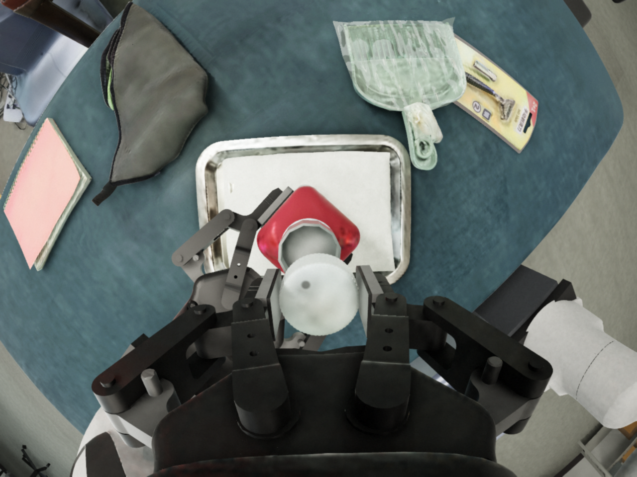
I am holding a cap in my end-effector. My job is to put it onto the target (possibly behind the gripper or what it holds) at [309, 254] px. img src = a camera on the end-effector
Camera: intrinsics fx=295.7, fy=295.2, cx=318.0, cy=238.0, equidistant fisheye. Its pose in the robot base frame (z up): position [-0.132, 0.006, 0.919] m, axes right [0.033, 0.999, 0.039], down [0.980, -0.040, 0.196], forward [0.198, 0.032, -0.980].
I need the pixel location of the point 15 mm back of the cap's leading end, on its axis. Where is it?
[319, 299]
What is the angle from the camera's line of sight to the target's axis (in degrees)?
14°
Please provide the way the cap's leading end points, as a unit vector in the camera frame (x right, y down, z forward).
[-0.03, -0.21, 0.98]
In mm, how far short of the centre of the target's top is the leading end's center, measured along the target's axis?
Can't tell exactly when looking along the axis: probably 0 to 15 mm. A look from the side would help.
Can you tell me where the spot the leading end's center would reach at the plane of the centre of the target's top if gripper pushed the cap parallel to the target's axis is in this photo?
[318, 285]
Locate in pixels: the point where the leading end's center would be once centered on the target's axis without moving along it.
[309, 256]
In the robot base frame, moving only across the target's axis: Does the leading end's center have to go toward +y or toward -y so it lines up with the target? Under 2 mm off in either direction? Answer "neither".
-y
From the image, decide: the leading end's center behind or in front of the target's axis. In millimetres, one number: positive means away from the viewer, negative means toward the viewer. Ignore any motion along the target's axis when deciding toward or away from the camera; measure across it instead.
18.4
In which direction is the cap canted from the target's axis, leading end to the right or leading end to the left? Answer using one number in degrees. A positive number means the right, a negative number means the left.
1
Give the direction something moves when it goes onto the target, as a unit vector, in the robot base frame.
[0.00, 0.00, -1.00]
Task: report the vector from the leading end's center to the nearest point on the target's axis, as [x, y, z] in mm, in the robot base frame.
[-18.2, -4.4, 0.0]
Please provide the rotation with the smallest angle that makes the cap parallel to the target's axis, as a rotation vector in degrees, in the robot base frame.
[-1, -1, 0]
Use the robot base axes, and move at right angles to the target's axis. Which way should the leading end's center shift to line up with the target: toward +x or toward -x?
-x
